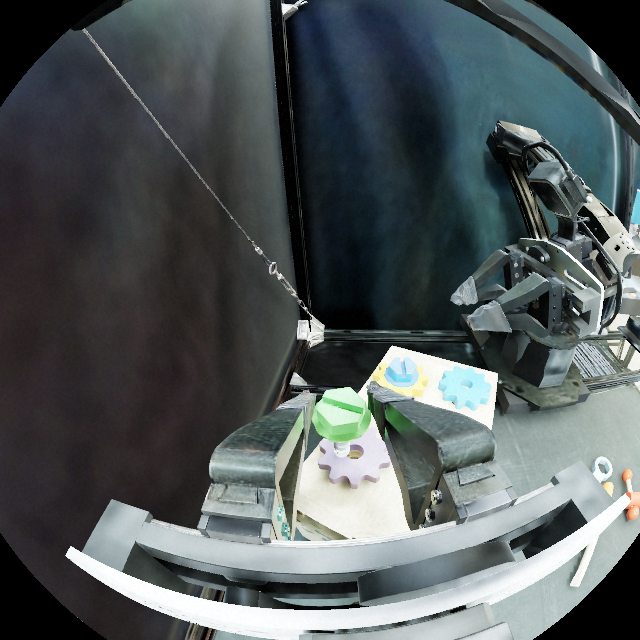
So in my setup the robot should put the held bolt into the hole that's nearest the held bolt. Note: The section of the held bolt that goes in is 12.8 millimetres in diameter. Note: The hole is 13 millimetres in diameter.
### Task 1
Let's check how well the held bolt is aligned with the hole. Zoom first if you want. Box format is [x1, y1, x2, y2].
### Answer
[300, 390, 400, 490]
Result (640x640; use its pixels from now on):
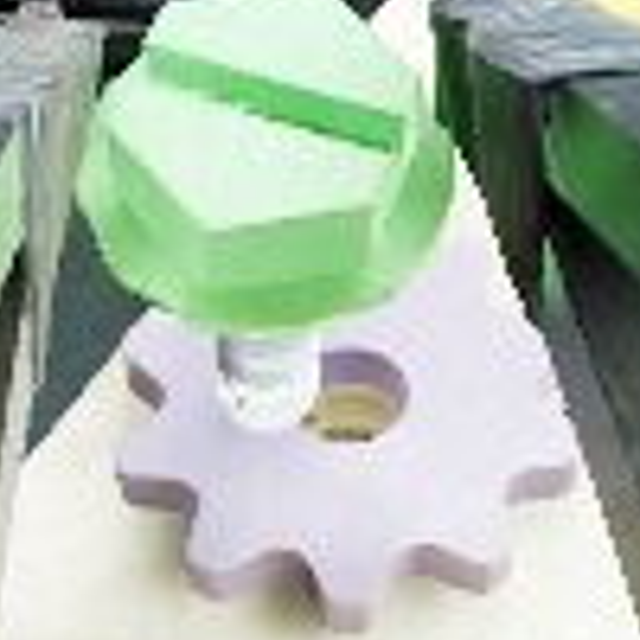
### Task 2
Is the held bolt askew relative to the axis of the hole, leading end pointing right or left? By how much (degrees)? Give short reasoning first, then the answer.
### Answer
Leading end at [268, 390]
50 mm back along its center line: [266, 163]
If it were straight, that would be at [254, 100]
The difference has a component of 11.7 px right
At about 11.16 px/mm, that's 11.7 / 11.16 = 1.0 mm
Its rear end leans asin(1.0 / 50) = 1° that way, so its leading end points left
Answer: 1° left
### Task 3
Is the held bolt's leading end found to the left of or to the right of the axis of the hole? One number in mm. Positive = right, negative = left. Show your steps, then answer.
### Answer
Leading end at [268, 390], hole at [349, 393]
Gap along the axis ≈ 1.4 mm
Pushed straight in, it lands at [268, 396]
Its miss has a component of 80.6 px left
Scale that way ≈ 8.92 px/mm
Offset = 80.6 / 8.92 = 9.0 mm
Answer: -9.0
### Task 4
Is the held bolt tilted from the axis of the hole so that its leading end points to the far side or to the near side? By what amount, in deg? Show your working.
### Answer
Leading end at [268, 390]
50 mm back along its center line: [266, 163]
If it were straight, that would be at [254, 100]
The difference has a component of 59.2 px to the near side
At about 8.27 px/mm, that's 59.2 / 8.27 = 7.2 mm
Its rear end leans asin(7.2 / 50) = 8° that way, so its leading end points to the far side
Answer: 8° to the far side
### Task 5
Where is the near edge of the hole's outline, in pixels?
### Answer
[350, 443]
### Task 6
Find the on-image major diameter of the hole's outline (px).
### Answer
119
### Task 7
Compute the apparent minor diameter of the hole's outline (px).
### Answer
95
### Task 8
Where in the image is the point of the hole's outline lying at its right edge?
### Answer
[408, 391]
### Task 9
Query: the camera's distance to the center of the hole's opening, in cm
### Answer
19.8 cm
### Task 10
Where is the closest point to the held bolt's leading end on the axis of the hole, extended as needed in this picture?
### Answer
[349, 387]
